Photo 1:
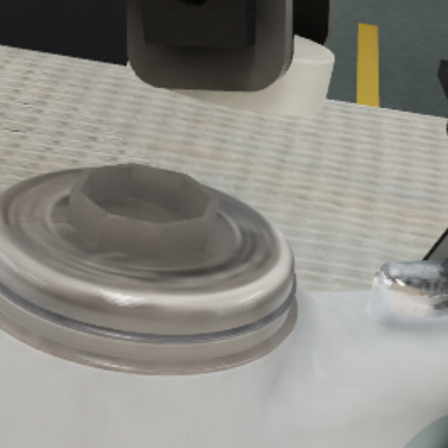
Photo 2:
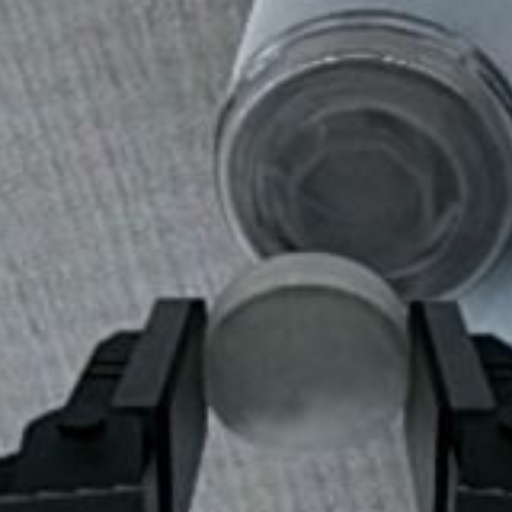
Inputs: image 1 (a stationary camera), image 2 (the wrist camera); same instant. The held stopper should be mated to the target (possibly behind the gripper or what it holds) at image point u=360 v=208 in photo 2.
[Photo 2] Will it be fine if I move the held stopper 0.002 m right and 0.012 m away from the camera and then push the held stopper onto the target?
No. That move goes the wrong way. Swing the held stopper's back end 10° left, pivoting on its leading end. Shift the held stopper 0.002 m right and 0.012 m toward the camera. Then guide it straight on.
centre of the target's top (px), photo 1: [146, 193]
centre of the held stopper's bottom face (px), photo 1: [225, 86]
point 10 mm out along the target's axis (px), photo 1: [154, 136]
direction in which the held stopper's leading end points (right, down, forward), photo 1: [-0.21, 0.90, 0.37]
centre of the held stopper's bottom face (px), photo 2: [307, 341]
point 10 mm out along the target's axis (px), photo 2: [351, 237]
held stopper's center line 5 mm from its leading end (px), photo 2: [306, 361]
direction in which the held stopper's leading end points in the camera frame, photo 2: [-0.03, -0.42, 0.91]
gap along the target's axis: 0.023 m
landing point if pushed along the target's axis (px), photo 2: [331, 265]
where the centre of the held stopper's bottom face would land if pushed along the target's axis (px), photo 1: [203, 221]
